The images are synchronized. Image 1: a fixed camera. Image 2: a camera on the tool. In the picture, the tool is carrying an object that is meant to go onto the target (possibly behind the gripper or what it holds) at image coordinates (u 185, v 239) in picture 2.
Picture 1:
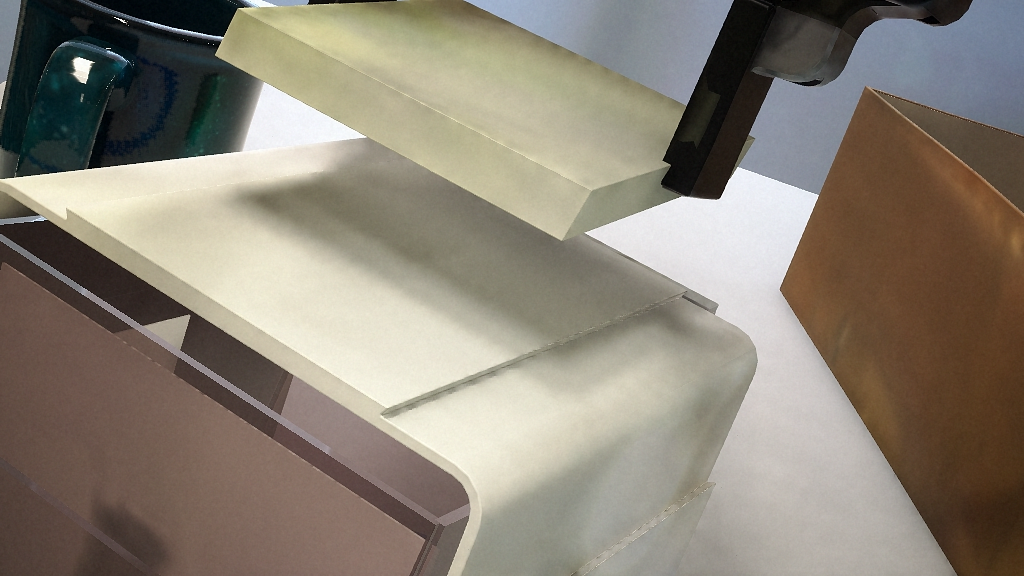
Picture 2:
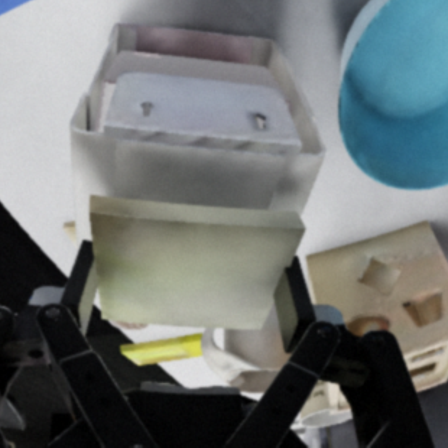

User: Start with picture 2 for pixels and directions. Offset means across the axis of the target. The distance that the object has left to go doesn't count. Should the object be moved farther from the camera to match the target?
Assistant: Yes

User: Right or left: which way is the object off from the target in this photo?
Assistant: It's off to the right.

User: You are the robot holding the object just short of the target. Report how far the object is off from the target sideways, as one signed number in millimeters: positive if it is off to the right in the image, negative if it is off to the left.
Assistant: +1.0 mm

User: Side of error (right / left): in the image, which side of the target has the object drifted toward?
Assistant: Right

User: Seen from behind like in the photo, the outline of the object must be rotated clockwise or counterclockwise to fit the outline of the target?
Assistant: clockwise
